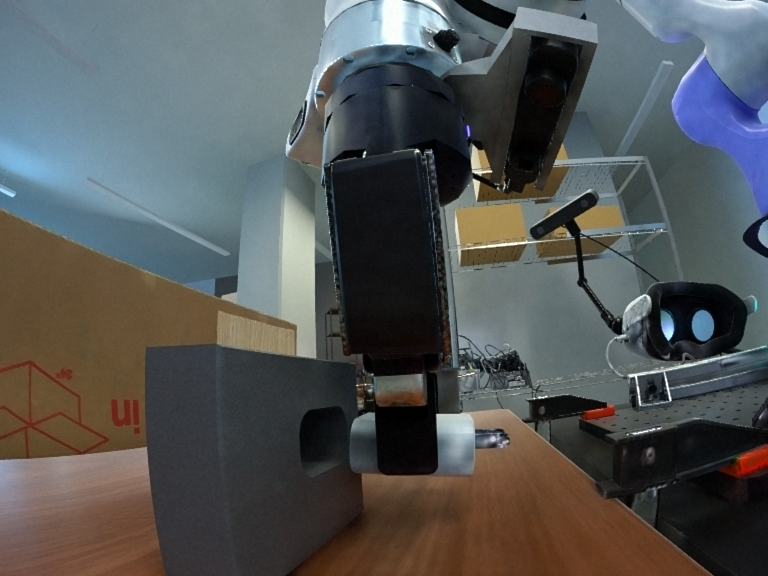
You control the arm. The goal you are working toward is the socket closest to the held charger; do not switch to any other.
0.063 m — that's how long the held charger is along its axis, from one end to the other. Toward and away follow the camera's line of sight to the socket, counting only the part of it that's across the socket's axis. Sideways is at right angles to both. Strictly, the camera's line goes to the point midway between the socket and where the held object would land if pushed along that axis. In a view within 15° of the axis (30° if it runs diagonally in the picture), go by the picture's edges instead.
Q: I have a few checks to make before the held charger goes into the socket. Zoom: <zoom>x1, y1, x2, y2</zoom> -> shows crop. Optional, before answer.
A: <zoom>230, 216, 590, 576</zoom>
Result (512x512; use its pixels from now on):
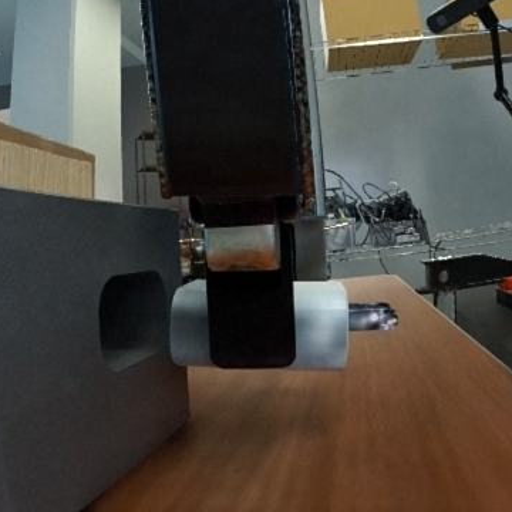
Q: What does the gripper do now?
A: Tilt the held charger's rear end 3° up in the image and 8° towards the camera, pivoting on its leading end. Shift the held charger 24.7 mm towards the camera. Then guide it straight in.
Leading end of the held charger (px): (185, 319)
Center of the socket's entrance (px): (137, 317)
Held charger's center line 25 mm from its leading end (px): (268, 323)
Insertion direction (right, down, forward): [-0.95, 0.13, 0.27]
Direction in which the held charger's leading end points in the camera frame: [-0.99, 0.02, 0.17]
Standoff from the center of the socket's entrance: 4.4 mm
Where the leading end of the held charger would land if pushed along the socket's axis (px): (172, 319)
